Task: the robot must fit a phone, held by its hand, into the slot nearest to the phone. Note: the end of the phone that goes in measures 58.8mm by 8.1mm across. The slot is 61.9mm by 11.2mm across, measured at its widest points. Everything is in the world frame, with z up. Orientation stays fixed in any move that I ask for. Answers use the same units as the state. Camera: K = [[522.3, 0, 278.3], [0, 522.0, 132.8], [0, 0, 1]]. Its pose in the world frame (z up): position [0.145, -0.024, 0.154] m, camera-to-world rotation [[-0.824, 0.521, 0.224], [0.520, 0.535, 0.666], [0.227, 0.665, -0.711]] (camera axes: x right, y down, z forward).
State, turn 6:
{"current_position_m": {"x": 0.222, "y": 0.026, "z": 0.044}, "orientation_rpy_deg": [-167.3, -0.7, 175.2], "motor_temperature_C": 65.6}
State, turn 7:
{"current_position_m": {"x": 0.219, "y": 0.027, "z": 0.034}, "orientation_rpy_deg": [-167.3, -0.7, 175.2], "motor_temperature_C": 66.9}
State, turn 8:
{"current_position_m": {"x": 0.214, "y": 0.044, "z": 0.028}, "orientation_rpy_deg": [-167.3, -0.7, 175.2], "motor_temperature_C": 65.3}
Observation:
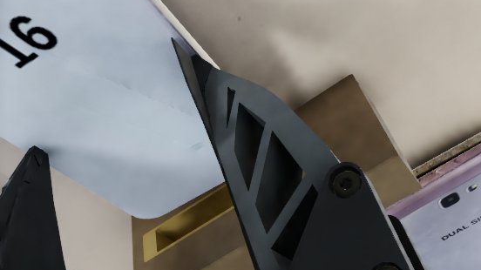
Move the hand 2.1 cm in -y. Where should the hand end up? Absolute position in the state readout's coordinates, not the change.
{"x": 0.214, "y": 0.023, "z": 0.028}
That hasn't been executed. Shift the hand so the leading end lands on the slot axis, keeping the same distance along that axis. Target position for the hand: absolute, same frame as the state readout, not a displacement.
{"x": 0.221, "y": 0.044, "z": 0.026}
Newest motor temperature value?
65.3 C
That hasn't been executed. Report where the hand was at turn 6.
{"x": 0.222, "y": 0.026, "z": 0.044}
